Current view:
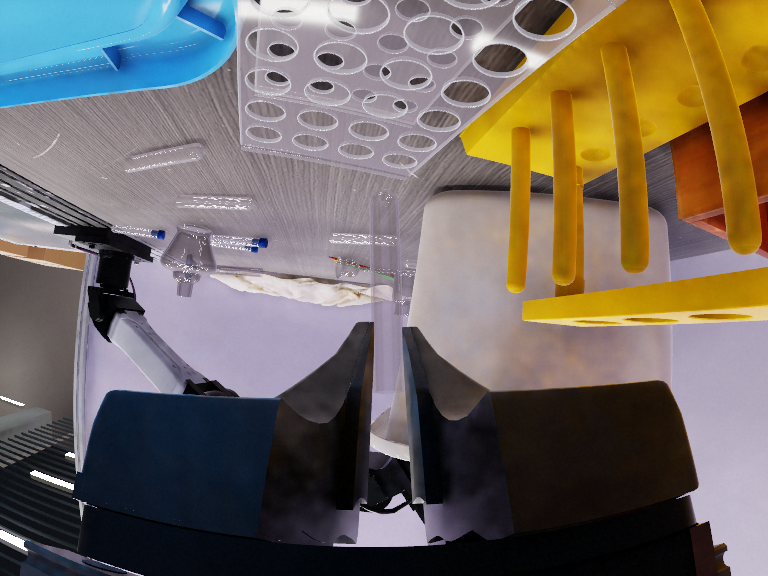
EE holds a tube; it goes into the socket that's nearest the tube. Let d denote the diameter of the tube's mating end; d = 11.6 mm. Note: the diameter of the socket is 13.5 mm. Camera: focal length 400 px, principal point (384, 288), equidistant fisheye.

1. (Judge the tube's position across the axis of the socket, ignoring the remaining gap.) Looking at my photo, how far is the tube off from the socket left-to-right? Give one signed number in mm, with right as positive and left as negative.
-5.1 mm

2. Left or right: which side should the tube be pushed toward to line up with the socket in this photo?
right

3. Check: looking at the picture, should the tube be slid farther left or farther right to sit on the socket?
Farther right

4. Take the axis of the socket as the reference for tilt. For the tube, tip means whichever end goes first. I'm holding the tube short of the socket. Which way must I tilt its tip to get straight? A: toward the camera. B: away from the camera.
A

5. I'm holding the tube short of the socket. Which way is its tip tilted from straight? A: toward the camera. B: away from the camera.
B

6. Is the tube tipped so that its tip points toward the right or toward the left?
Its tip points toward the left.

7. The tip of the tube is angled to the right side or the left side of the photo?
It is angled to the left side.

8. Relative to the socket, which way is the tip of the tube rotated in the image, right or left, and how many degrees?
Left, 7 degrees
